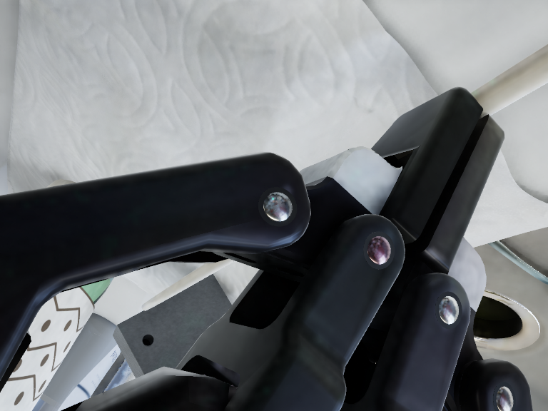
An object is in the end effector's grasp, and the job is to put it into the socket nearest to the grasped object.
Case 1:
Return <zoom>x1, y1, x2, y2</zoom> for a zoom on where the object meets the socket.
<zoom>100, 250, 200, 350</zoom>
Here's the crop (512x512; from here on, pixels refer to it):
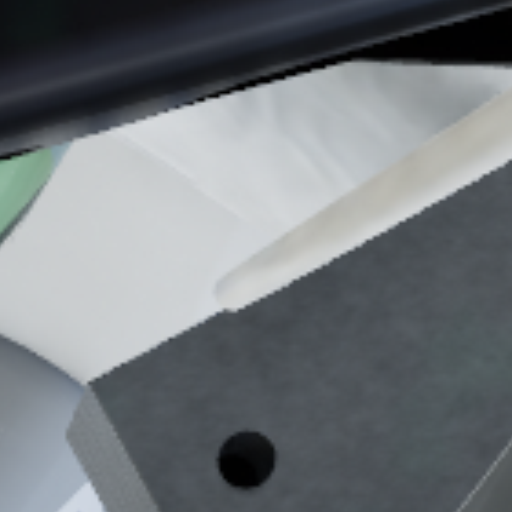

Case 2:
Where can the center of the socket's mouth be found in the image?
(246, 459)

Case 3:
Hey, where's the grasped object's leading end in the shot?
(229, 293)

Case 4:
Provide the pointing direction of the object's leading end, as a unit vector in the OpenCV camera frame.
[-0.58, 0.39, 0.71]

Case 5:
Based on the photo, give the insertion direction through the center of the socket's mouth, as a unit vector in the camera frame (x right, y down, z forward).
[-0.37, 0.44, 0.82]

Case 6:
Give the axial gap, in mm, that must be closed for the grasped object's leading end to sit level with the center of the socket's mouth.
Hard to tell when looking along the axis: probably 19 to 46 mm. A side view would settle it.

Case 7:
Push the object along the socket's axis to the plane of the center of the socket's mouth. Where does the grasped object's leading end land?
(194, 355)

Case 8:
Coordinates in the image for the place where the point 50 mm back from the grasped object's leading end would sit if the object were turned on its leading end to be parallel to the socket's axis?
(321, 128)

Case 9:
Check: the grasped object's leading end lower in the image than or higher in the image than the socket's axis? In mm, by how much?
higher, 10.2 mm

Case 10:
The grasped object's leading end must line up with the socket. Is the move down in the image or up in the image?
down

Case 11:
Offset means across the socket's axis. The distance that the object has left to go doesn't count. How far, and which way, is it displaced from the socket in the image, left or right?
6.5 mm left

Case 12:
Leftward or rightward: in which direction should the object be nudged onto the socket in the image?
Rightward

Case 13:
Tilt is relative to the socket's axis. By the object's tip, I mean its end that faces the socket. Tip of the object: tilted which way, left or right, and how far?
14° to the left

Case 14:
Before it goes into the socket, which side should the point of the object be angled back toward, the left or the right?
It should be angled back toward the right.
